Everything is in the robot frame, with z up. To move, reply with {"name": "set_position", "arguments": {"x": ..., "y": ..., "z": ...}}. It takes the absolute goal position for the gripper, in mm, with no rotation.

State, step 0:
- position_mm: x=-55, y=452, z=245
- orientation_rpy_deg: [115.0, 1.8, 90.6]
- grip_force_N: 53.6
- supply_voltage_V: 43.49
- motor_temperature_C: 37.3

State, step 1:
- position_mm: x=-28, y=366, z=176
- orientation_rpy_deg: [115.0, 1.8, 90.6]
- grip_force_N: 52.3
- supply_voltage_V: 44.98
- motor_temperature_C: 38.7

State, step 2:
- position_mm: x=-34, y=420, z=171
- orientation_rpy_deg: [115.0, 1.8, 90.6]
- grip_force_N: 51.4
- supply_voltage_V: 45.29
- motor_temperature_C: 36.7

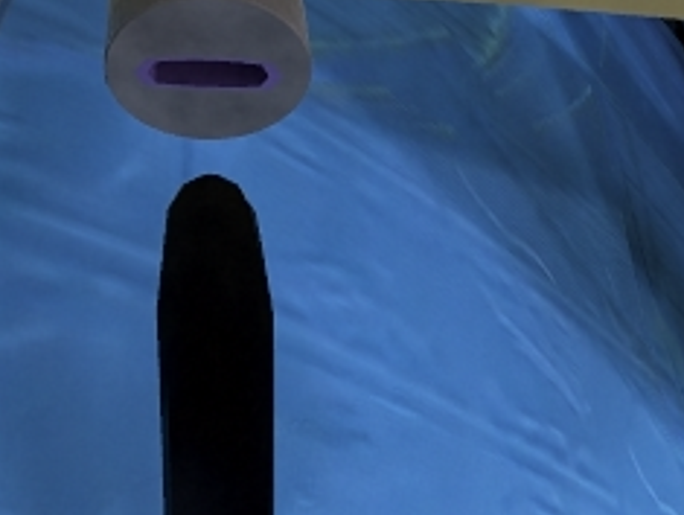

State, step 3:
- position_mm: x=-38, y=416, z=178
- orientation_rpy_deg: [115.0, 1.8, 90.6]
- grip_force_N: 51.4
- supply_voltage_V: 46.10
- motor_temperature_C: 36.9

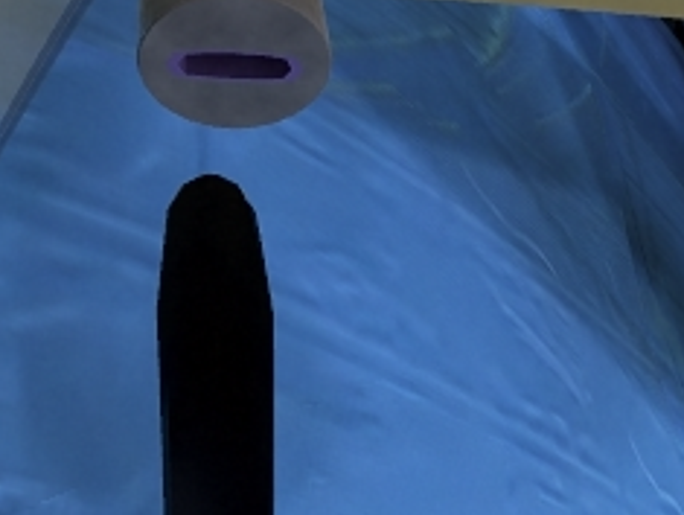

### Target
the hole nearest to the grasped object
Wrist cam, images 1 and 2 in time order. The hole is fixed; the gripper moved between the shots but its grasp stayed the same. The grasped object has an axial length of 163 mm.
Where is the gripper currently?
x=-38, y=416, z=178
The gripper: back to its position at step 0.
{"name": "set_position", "arguments": {"x": -55, "y": 452, "z": 245}}
